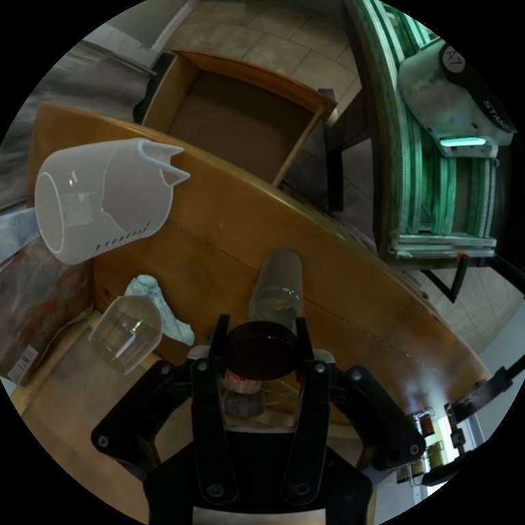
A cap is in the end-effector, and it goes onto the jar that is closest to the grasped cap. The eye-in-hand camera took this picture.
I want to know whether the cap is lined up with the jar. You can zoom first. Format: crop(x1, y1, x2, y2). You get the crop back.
crop(200, 250, 330, 380)
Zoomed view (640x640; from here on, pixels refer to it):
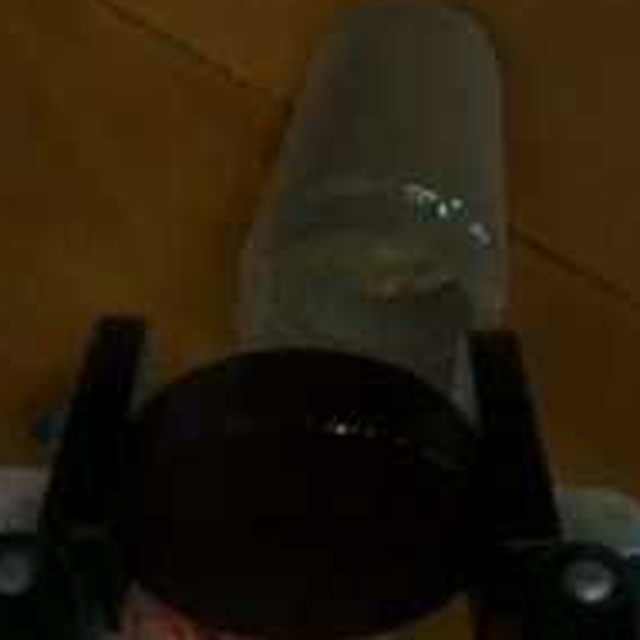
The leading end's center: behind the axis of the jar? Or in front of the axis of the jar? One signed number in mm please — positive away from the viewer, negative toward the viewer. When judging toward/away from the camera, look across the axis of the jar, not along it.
-1.6
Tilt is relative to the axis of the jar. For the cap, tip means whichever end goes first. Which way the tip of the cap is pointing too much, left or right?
It points too much to the left.
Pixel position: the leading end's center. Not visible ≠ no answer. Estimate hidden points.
x=301, y=476
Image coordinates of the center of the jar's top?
x=365, y=339
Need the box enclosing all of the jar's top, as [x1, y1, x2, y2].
[239, 232, 497, 428]
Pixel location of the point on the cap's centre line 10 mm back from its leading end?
x=300, y=539
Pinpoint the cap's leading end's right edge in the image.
x=477, y=485
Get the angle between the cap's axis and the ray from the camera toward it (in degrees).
50°
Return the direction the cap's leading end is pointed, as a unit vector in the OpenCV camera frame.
[0.01, -0.43, 0.90]
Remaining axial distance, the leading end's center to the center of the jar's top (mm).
29.2 mm
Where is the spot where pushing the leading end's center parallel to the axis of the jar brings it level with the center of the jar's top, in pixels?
x=333, y=325
